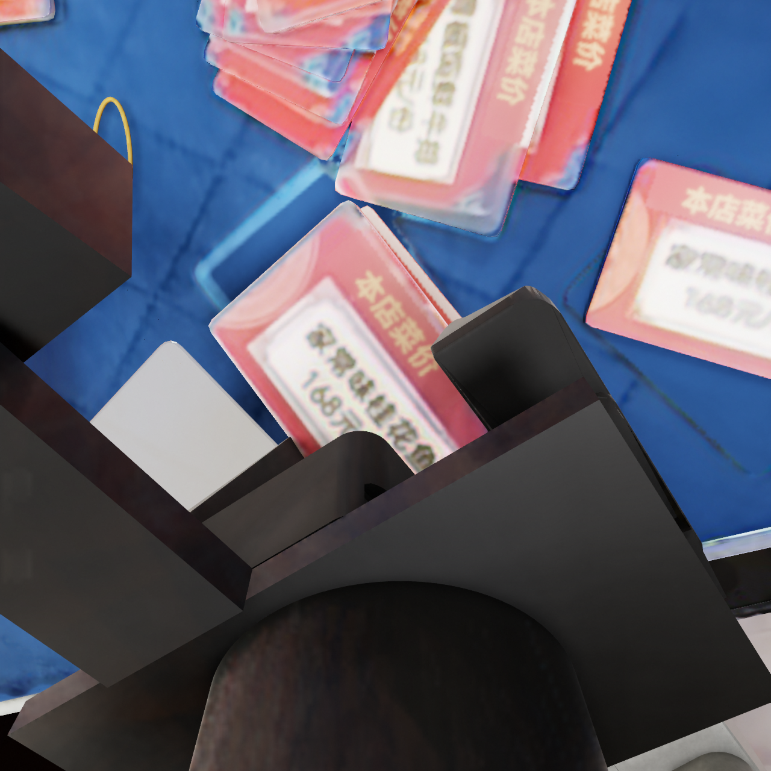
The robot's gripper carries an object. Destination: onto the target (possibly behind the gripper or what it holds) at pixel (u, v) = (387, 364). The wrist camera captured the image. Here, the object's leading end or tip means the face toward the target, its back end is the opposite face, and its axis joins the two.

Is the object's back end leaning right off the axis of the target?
No

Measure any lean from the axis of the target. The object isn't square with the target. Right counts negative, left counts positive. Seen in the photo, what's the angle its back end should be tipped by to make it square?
-7°

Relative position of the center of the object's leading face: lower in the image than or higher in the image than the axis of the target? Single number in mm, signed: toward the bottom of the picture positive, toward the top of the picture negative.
4

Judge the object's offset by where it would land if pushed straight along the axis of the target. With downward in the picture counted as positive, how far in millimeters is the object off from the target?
+4 mm

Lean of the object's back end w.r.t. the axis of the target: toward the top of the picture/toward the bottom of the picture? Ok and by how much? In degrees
1° down

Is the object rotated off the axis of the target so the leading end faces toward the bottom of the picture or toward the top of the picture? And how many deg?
1° up

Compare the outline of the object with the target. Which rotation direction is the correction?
Counterclockwise

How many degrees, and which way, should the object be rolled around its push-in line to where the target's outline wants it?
2° counterclockwise.
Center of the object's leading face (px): [371, 388]
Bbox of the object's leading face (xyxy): [210, 197, 550, 564]
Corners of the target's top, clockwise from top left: [238, 316], [367, 200], [542, 414], [406, 518]
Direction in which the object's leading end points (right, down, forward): [0.24, -0.15, 0.96]

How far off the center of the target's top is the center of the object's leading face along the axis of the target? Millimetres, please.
Hard to tell from nearly end-on: roughly 21 to 43 mm. A side view would settle it.
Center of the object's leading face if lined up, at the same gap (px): [374, 375]
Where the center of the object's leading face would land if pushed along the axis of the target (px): [384, 375]
